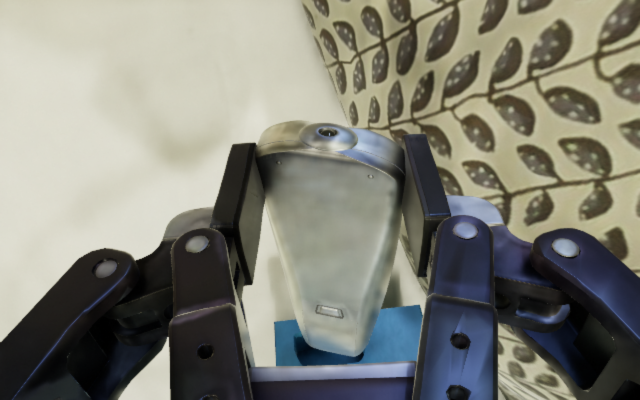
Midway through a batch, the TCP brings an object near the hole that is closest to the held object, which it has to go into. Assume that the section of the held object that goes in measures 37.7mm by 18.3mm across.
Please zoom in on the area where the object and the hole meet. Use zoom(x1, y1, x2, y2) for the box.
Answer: zoom(200, 150, 450, 400)
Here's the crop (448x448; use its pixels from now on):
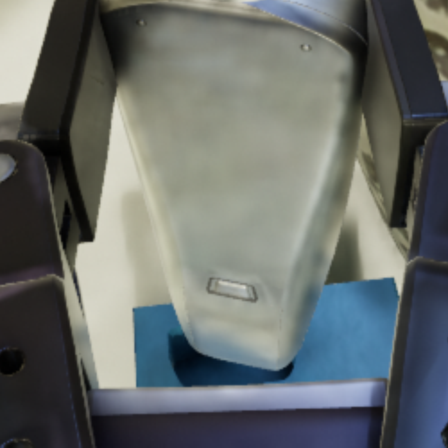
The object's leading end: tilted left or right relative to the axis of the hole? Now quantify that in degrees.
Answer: 0°
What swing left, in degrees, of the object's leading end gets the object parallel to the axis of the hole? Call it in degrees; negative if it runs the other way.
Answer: 0
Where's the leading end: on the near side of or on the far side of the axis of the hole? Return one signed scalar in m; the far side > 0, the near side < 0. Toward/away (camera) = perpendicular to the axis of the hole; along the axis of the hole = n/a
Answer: -0.0006
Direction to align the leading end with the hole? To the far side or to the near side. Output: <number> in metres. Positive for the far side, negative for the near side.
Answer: 0.0006
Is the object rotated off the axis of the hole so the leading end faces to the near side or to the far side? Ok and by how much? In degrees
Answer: Far side, 6°
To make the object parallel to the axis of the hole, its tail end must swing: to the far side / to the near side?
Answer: Far side
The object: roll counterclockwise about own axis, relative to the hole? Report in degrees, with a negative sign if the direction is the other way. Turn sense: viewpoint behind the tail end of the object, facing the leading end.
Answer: -20
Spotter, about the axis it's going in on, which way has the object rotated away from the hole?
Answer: Clockwise
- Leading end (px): [243, 349]
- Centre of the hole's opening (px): [233, 351]
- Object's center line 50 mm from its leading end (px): [241, 286]
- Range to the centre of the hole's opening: 27.5 cm
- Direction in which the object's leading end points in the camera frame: [0.04, 0.59, 0.81]
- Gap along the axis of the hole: 0.0030 m
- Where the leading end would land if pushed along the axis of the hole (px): [243, 353]
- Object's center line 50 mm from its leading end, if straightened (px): [241, 270]
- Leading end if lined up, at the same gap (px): [233, 347]
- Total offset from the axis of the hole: 0.0032 m
